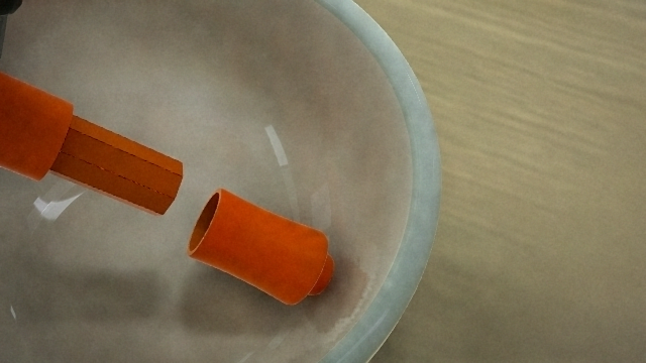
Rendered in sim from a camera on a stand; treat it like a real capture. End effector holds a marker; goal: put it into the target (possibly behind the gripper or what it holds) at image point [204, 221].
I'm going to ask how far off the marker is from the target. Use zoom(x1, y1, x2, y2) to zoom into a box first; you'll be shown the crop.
zoom(20, 0, 310, 290)
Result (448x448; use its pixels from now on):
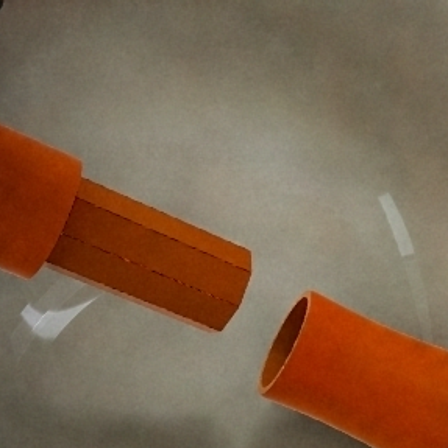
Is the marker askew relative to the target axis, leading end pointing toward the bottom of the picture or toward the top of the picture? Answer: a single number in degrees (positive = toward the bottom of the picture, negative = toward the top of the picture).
-2
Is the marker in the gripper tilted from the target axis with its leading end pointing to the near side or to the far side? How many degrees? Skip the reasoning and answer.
Far side, 11 degrees
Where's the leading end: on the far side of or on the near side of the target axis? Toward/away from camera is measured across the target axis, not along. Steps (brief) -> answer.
Leading end at [229, 291], target at [284, 342]
Gap along the axis ≈ 11.2 mm
Pushed straight in, it lands at [298, 324]
Its miss has a component of 5.4 px to the near side
Scale that way ≈ 1.33 px/mm
Offset = 5.4 / 1.33 = 4.1 mm
Answer: Near side
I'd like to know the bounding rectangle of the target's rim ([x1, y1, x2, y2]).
[261, 297, 307, 387]
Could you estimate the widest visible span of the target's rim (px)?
100 px
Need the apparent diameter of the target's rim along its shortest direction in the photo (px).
19 px
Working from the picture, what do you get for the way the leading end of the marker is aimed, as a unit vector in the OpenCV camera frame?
[0.80, 0.37, 0.46]
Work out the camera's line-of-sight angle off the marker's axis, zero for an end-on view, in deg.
71 degrees
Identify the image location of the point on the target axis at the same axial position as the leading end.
[215, 310]
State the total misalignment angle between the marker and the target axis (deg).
11 degrees
